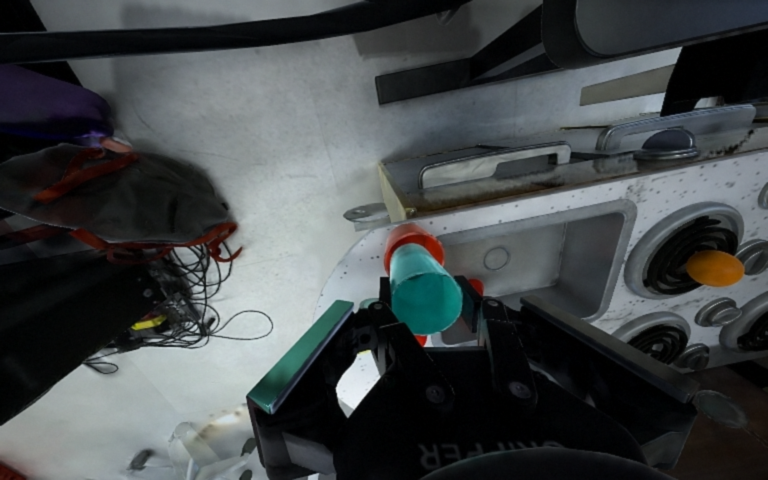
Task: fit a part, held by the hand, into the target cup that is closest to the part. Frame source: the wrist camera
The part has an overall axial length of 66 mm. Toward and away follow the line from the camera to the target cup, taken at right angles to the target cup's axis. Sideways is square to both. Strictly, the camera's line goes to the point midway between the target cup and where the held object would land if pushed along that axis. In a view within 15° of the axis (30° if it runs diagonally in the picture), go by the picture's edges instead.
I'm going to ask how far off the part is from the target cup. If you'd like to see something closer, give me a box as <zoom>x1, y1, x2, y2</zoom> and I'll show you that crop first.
<zoom>350, 190, 490, 330</zoom>
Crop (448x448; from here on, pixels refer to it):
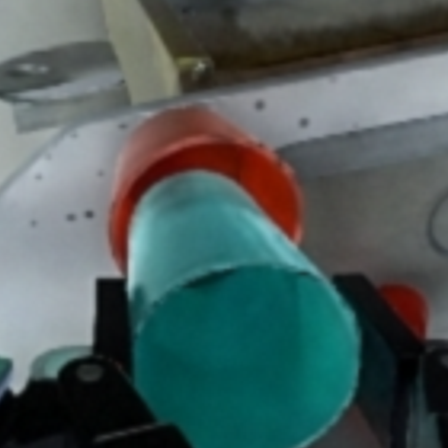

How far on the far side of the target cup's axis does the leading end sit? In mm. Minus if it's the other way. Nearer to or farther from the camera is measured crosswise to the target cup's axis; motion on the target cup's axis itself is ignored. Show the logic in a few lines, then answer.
Leading end at (193, 229), target cup at (207, 227)
Gap along the axis ≈ 5.1 mm
Pushed straight in, it lands at (190, 221)
Its miss has a component of 12.6 px nearer to the camera
Scale that way ≈ 2.94 px/mm
Offset = 12.6 / 2.94 = 4.3 mm
Answer: -4.3

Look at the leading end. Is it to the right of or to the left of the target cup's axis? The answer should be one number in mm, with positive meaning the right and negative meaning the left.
-4.1

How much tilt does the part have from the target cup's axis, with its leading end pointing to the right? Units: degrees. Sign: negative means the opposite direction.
0

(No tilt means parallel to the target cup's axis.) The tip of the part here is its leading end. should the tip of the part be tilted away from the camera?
no

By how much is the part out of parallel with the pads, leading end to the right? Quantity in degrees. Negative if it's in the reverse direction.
-2

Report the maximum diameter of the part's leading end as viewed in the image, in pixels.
130

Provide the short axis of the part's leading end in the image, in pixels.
116

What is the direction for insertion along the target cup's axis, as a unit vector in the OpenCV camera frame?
[-0.09, -0.41, 0.91]

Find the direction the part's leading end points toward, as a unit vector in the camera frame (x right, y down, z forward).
[-0.05, -0.33, 0.94]

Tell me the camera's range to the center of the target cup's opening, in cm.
21.9 cm
